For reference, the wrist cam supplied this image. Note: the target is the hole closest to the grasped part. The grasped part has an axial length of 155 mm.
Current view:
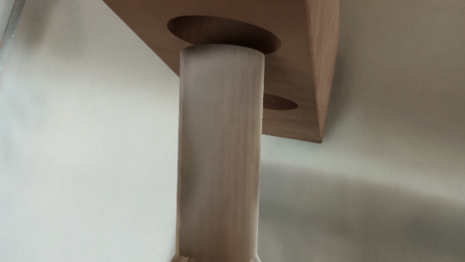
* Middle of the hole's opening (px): (223, 36)
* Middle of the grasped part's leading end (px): (222, 52)
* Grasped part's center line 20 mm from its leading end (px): (215, 153)
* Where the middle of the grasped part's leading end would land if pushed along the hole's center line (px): (225, 39)
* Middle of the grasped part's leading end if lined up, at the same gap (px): (221, 50)
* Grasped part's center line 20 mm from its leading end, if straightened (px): (202, 151)
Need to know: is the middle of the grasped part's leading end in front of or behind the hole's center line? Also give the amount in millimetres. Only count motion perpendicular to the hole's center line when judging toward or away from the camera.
1.8 mm behind
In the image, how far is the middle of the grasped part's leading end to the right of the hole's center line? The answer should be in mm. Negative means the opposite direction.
+0.4
